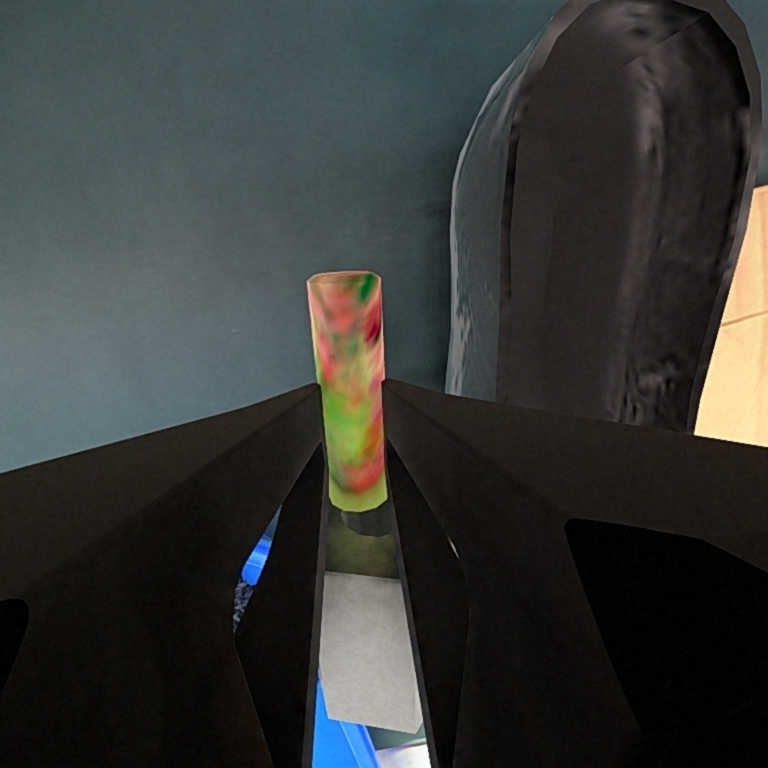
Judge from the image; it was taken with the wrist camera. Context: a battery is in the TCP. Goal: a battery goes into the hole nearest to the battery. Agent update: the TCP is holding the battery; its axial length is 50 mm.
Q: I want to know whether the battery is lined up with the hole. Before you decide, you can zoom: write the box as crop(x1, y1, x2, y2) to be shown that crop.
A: crop(200, 220, 580, 600)
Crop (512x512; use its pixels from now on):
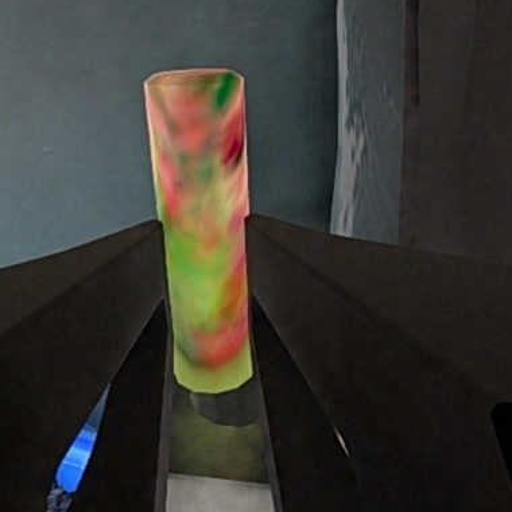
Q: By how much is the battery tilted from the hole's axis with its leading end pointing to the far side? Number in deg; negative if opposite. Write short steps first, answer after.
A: If it were straight, the battery would be seen about 51° from end-on
It's seen about 54° from end-on
Its back end leans 54 - 51 = 3° to the far side, so its leading end points to the near side
=> -3
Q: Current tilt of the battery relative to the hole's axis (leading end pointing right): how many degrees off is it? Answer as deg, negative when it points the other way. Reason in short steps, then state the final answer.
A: Leading end at [214, 372]
50 mm back along its center line: [193, 72]
If it were straight, that would be at [193, 74]
The difference has a component of 0.0 px left
At about 7.28 px/mm, that's 0.0 / 7.28 = 0.0 mm
Its back end leans asin(0.0 / 50) = 0° that way
=> 0
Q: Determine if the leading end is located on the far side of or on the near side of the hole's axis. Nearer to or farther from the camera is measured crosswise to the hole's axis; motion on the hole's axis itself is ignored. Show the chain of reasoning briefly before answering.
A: Leading end at [214, 372], hole at [237, 391]
Gap along the axis ≈ 3.3 mm
Pushed straight in, it lands at [215, 387]
Its miss has a component of 6.2 px to the far side
Scale that way ≈ 3.92 px/mm
Offset = 6.2 / 3.92 = 1.6 mm
=> Far side
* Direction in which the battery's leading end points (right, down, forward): [0.04, 0.94, 0.35]
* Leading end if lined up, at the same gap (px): [236, 376]
